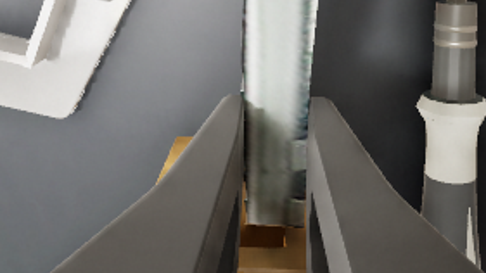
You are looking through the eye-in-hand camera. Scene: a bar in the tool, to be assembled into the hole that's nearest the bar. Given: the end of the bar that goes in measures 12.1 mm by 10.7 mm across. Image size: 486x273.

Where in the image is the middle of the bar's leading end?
(275, 204)
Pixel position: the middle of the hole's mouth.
(249, 227)
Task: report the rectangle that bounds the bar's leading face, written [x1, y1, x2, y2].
[243, 179, 304, 232]
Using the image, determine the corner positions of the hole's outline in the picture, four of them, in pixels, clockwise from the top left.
(218, 208), (285, 211), (285, 249), (210, 245)
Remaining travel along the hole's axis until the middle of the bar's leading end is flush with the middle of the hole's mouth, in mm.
3.3 mm
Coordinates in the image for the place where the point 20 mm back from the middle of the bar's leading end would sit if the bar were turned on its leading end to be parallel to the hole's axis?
(279, 94)
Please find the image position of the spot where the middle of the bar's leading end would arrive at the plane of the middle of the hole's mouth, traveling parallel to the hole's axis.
(274, 222)
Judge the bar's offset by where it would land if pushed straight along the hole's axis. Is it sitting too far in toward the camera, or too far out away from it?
Too far out away from it
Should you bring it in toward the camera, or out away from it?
In toward the camera
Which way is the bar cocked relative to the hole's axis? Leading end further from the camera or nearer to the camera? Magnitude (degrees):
19° further
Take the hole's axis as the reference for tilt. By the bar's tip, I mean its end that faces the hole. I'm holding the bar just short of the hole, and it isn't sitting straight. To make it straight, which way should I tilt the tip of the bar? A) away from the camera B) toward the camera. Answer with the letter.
B
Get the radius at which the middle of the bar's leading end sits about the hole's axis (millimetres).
4.9
